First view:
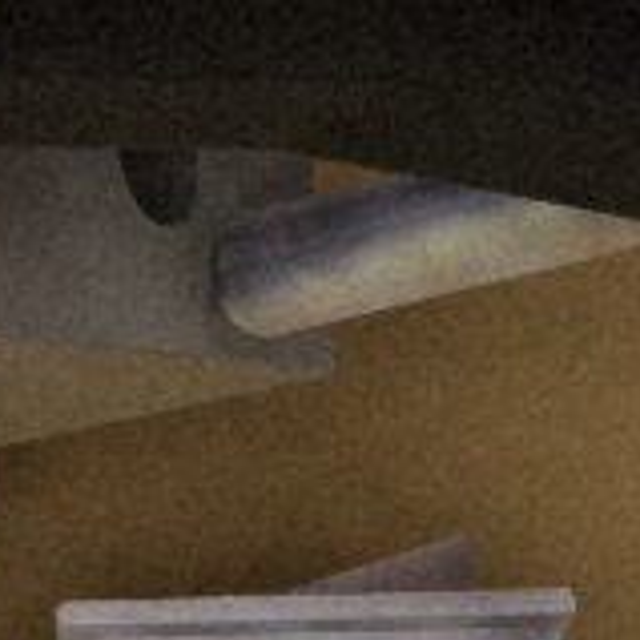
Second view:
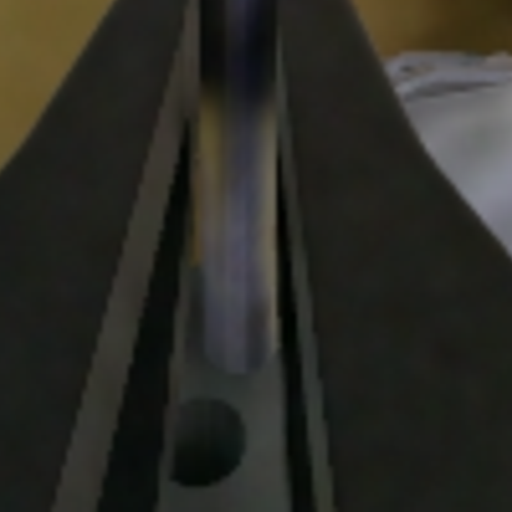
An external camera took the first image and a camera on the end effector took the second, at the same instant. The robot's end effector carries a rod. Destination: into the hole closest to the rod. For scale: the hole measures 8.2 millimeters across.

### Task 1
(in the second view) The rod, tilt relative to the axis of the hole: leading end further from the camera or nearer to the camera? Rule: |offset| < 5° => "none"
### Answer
none

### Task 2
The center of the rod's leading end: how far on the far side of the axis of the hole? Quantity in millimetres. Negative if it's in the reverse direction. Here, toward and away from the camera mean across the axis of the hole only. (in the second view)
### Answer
+8.6

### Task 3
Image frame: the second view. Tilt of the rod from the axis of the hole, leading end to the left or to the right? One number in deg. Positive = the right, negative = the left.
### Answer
+1
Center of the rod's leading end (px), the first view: (239, 279)
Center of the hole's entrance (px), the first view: (158, 154)
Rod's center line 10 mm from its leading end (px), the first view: (397, 238)
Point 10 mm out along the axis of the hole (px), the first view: (316, 107)
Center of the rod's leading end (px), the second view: (241, 346)
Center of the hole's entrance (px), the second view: (200, 440)
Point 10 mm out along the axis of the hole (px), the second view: (200, 358)
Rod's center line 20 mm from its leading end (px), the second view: (240, 183)
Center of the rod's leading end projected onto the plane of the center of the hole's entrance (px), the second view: (241, 350)
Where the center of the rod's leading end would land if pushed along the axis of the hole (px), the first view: (233, 281)
